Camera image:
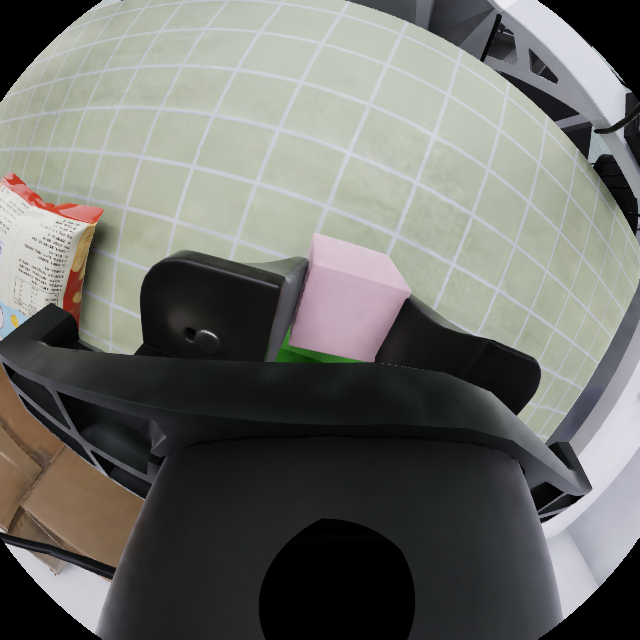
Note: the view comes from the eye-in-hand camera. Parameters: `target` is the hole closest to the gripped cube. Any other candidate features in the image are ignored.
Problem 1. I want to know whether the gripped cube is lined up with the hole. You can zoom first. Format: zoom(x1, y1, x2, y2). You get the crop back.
zoom(140, 240, 390, 490)
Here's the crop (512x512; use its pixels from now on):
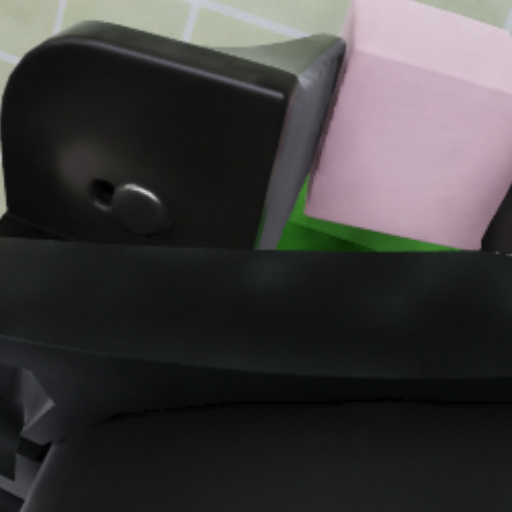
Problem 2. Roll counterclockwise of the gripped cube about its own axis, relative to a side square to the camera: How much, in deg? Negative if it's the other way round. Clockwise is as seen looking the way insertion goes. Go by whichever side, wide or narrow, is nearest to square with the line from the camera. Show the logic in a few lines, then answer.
Across its leading end, its midline runs from (309, 163) to (465, 200)
Square to the camera, that would run from (313, 152) to (465, 212)
So it's rolled about 15° counterclockwise
Final answer: 15
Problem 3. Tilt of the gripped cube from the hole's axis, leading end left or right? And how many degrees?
1° right
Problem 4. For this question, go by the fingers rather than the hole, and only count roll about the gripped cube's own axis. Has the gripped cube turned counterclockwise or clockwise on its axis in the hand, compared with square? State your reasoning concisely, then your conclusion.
Across its leading end, its midline runs from (309, 163) to (465, 200)
Square in the fingers, that would run from (310, 158) to (466, 205)
So it's rolled about 6° counterclockwise
Final answer: Counterclockwise
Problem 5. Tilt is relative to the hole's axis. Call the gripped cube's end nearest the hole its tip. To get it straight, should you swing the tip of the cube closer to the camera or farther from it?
closer
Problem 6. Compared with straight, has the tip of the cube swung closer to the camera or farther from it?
farther
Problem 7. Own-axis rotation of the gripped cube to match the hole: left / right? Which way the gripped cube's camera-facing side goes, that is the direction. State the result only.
Left
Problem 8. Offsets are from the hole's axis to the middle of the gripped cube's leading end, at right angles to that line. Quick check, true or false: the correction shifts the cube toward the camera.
True
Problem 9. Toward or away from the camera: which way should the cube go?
Toward the camera
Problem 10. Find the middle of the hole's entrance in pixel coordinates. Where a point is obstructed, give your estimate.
(334, 272)
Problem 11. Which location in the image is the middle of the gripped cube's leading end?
(389, 182)
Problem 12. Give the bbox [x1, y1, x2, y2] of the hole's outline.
[242, 213, 415, 343]
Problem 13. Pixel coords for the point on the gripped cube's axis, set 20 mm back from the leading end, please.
(421, 102)
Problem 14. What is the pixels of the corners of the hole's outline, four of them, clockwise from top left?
(270, 213), (403, 258), (415, 343), (242, 290)
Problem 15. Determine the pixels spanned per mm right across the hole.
4.5
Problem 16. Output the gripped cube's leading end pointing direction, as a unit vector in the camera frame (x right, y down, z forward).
[-0.28, 0.79, 0.54]
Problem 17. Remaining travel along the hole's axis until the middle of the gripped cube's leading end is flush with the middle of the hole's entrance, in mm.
23.9 mm
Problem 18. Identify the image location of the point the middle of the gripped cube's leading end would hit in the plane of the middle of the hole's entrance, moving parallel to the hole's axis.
(351, 273)
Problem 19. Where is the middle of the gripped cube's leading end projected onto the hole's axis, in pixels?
(372, 180)
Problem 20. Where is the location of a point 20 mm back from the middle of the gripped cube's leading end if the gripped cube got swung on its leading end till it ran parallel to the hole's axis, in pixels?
(425, 96)
